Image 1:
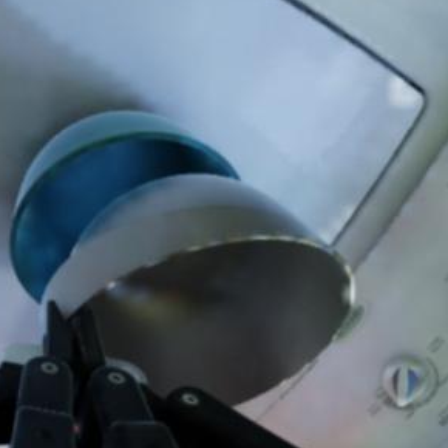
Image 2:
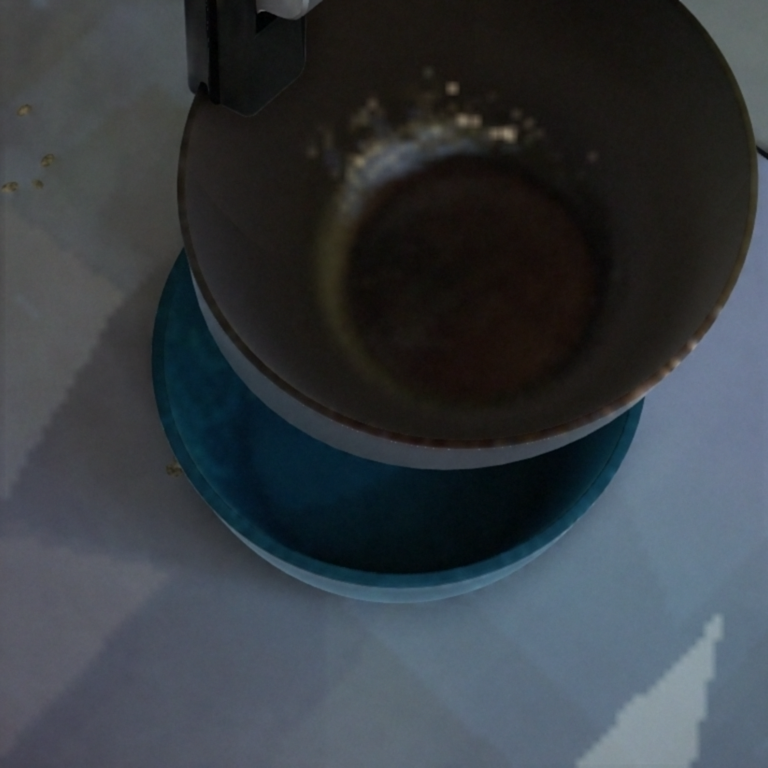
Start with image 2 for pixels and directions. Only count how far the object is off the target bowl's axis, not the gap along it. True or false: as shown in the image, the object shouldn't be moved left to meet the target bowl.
False

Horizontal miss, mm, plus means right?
15.2 mm

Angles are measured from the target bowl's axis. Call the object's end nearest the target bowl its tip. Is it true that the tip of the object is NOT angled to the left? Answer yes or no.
yes

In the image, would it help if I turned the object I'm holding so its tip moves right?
No

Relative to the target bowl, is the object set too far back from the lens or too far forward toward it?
Too far back from the lens, 10.5 mm.

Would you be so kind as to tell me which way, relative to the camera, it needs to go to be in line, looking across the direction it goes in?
Toward the camera

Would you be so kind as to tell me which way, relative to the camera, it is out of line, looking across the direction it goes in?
Away from the camera

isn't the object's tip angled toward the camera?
no

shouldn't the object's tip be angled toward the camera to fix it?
yes
